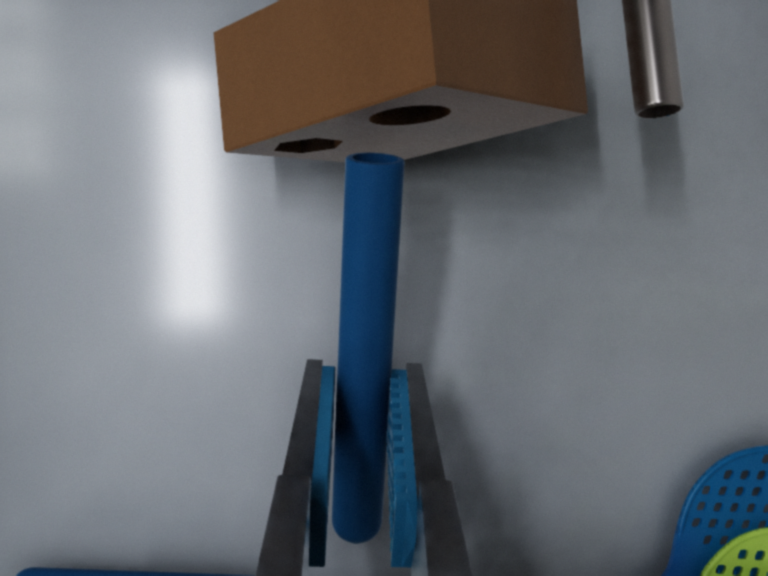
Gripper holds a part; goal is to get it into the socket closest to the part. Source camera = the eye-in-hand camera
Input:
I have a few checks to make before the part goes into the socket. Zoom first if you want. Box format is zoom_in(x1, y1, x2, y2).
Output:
zoom_in(180, 80, 480, 380)
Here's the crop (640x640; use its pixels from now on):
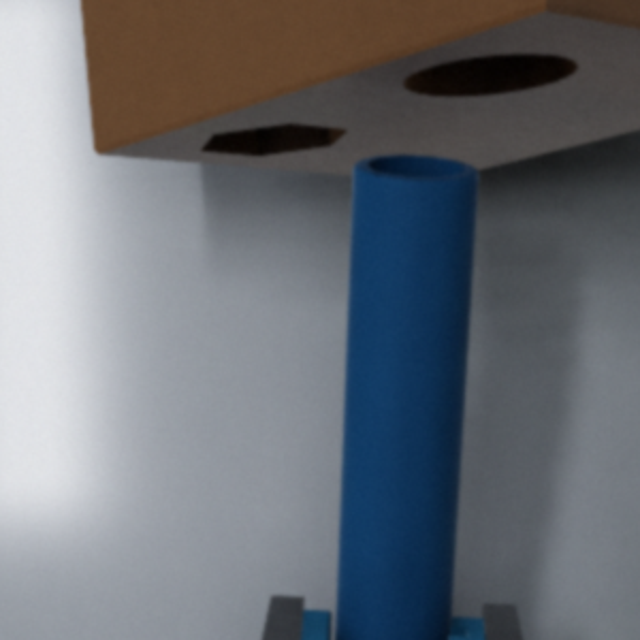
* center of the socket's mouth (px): (490, 76)
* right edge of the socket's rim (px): (578, 67)
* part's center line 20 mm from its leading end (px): (406, 362)
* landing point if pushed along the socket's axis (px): (409, 89)

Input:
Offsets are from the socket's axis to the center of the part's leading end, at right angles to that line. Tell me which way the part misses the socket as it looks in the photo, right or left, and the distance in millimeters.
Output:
Left, 8.0 millimeters

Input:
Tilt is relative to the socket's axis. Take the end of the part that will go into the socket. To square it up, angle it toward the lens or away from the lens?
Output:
Away from the lens

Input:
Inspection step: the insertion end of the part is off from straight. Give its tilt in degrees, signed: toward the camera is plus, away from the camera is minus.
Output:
21.7°

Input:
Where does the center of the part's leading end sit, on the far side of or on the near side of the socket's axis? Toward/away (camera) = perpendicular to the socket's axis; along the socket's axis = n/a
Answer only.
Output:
far side

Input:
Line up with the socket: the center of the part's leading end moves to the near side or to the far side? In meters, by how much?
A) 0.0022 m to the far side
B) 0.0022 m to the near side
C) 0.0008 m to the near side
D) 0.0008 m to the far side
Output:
B

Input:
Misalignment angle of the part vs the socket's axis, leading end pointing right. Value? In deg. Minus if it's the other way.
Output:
8.6

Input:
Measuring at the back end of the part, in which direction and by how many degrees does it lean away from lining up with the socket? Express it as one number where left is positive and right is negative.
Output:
+8.6°
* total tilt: 23.3°
